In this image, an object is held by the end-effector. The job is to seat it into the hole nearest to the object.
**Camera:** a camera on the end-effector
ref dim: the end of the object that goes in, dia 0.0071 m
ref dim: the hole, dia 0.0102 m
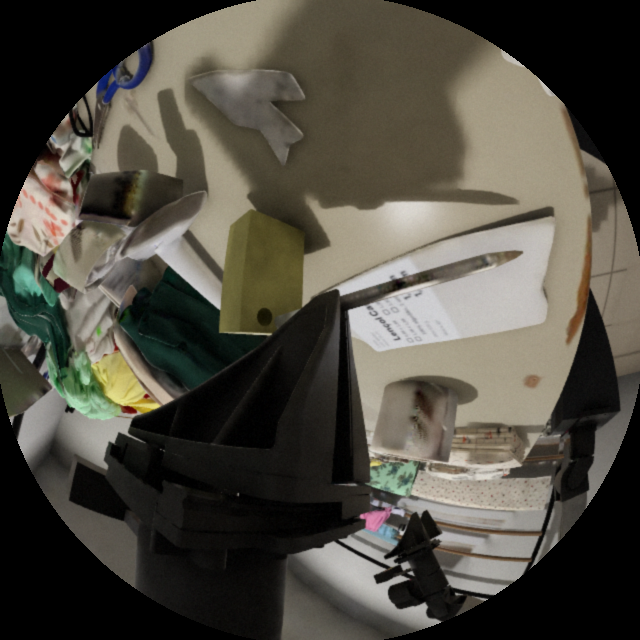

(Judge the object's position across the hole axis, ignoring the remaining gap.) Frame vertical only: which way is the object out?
Toward the bottom

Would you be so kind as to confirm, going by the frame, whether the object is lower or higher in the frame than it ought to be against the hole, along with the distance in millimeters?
Lower, 3.9 mm

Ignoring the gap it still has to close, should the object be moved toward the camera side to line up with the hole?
Yes

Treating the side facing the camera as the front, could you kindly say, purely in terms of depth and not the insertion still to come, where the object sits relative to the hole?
Behind it

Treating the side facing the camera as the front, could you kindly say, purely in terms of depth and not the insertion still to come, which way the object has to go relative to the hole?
Toward the front

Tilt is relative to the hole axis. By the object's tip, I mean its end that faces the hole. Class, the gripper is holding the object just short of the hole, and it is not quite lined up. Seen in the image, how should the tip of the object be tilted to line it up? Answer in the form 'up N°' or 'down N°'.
up 10°

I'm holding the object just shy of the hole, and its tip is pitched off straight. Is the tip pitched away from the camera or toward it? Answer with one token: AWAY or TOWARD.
TOWARD
